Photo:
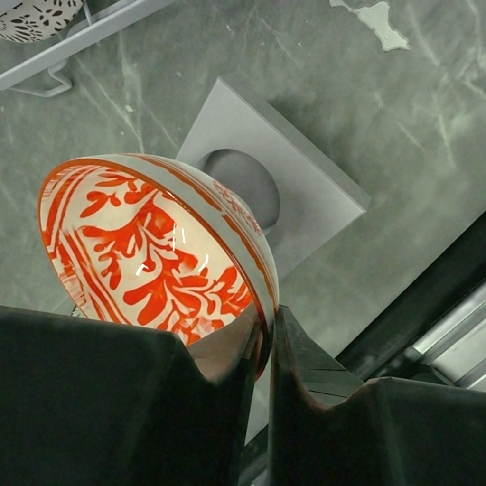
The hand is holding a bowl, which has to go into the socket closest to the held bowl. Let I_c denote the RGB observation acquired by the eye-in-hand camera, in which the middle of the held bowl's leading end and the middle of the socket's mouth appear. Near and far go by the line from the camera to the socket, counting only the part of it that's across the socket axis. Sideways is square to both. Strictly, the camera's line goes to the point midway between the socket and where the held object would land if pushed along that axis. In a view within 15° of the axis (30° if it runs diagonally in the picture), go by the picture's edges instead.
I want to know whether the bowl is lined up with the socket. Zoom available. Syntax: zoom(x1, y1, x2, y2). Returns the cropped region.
zoom(100, 90, 340, 330)
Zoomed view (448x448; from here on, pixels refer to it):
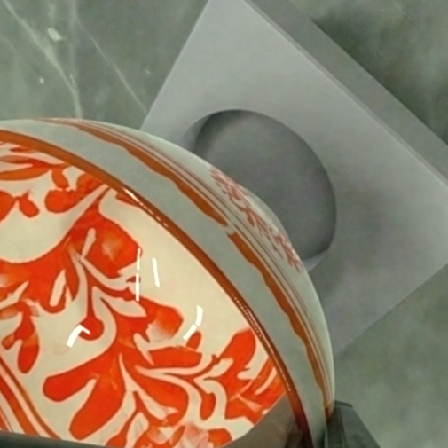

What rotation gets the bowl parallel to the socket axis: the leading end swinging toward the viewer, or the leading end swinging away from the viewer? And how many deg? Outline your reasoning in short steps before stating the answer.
Leading end at [224, 250]
50 mm back along its center line: [114, 349]
If it were straight, that would be at [121, 348]
The difference has a component of 5.8 px away from the viewer
At about 2.57 px/mm, that's 5.8 / 2.57 = 2.3 mm
Its tail end leans asin(2.3 / 50) = 3° that way, so its leading end points toward the viewer
=> away, 3°

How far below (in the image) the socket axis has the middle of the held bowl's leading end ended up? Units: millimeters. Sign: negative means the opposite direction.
+5.6

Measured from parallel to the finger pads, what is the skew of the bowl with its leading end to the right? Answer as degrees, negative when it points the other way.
+19

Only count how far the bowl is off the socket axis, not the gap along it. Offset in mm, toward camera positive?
-12.4 mm

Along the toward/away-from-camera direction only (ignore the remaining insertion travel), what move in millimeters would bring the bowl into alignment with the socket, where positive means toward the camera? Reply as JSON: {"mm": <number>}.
{"mm": 12.4}
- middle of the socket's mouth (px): [249, 201]
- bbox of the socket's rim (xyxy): [170, 109, 336, 281]
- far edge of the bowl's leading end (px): [184, 286]
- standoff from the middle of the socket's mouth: 8.3 mm
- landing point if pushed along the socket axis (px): [237, 238]
